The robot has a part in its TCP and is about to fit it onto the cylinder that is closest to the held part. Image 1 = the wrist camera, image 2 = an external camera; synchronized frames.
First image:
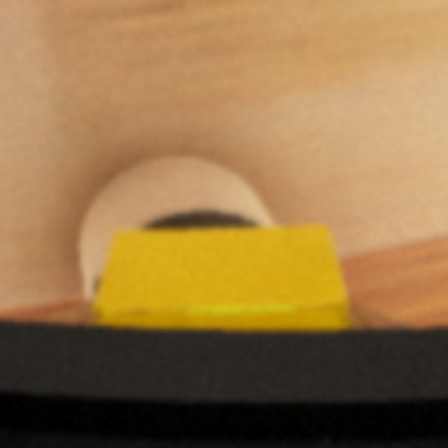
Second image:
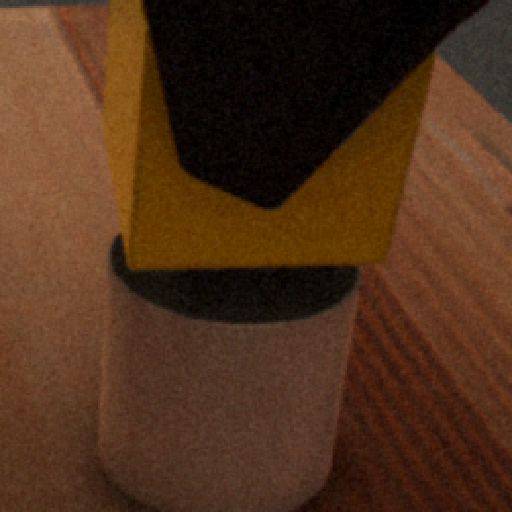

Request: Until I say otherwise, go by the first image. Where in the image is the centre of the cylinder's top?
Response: (199, 308)
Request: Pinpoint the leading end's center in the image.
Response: (223, 327)
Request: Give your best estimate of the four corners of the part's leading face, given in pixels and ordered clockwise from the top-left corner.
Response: (112, 229), (329, 223), (330, 416), (120, 421)
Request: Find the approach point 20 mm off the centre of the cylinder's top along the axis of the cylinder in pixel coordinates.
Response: (220, 364)
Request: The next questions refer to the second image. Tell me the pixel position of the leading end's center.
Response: (237, 195)
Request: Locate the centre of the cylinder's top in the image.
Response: (233, 258)
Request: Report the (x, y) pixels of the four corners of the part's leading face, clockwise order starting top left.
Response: (101, 130), (333, 126), (387, 267), (127, 274)
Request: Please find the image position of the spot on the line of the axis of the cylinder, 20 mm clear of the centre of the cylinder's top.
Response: (249, 101)
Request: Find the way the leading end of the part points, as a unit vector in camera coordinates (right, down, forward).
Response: [-0.04, 0.71, 0.70]
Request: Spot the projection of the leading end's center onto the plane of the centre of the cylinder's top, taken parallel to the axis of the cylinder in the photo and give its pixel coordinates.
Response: (232, 248)
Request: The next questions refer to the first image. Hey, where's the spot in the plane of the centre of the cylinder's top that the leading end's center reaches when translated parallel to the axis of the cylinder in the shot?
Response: (215, 308)
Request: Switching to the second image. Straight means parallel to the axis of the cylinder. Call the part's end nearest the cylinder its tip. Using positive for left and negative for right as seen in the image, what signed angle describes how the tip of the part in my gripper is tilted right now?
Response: 2°
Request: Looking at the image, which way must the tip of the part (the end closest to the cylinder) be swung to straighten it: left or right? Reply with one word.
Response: right
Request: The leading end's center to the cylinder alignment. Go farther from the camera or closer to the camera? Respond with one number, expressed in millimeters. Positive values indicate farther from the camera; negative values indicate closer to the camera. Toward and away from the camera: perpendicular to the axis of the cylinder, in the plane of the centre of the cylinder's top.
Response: -2.3
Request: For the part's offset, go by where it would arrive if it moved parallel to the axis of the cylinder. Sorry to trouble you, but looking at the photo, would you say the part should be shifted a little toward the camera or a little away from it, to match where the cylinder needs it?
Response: toward
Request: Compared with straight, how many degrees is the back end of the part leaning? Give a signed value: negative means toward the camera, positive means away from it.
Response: -9°
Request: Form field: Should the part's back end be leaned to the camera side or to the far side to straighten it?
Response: The back end should be leaned 9° to the far side.
